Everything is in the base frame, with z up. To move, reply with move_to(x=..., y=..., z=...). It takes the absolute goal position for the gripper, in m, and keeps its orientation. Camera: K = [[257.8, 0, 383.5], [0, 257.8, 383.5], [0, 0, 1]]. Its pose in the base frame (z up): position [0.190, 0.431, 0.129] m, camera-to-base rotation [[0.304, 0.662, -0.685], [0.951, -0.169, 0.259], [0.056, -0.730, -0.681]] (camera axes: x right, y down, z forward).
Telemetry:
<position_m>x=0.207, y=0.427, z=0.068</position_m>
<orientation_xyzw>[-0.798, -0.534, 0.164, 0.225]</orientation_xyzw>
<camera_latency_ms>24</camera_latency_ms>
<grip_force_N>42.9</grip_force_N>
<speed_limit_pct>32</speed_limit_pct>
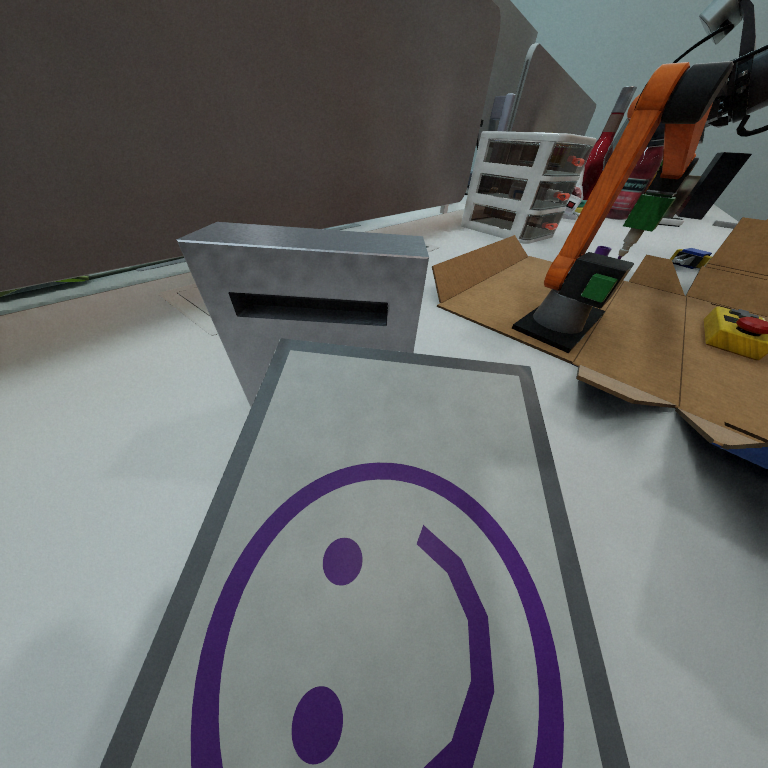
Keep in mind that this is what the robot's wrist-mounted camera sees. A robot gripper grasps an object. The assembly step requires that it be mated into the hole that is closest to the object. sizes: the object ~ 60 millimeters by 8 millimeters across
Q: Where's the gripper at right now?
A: x=0.207, y=0.427, z=0.068
